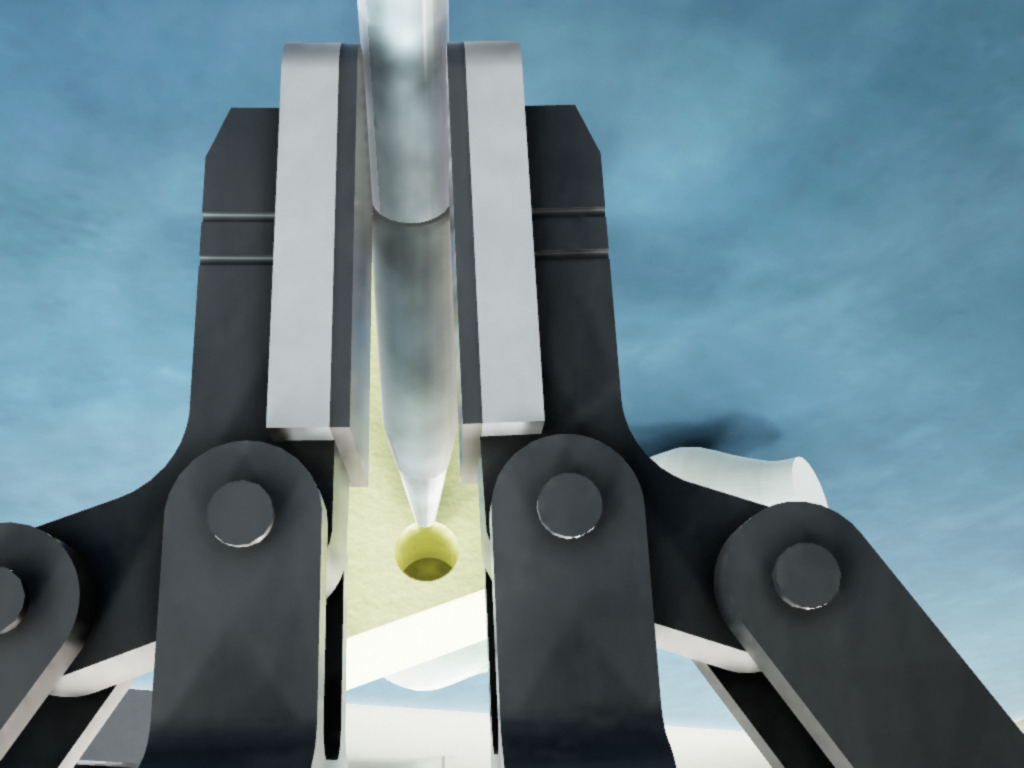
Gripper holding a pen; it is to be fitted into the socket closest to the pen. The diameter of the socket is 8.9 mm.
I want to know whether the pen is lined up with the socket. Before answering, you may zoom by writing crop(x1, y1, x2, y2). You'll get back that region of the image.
crop(320, 350, 610, 640)
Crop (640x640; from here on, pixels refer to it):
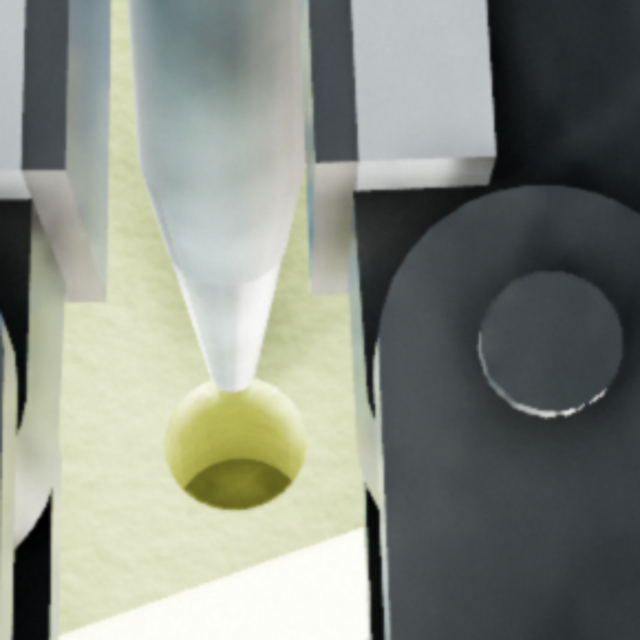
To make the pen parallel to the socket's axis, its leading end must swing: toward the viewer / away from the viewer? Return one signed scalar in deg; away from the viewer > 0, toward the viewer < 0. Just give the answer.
15
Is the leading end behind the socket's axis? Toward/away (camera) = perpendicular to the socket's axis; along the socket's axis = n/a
yes
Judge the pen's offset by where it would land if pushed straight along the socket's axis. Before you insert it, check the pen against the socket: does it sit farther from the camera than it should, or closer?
Farther
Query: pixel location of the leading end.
(232, 373)
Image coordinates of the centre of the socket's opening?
(235, 442)
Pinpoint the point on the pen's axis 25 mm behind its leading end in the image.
(220, 100)
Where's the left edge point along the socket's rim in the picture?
(163, 447)
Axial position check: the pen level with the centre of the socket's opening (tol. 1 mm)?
yes
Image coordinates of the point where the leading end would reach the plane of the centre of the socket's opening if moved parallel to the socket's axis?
(232, 379)
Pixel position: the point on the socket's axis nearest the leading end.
(235, 437)
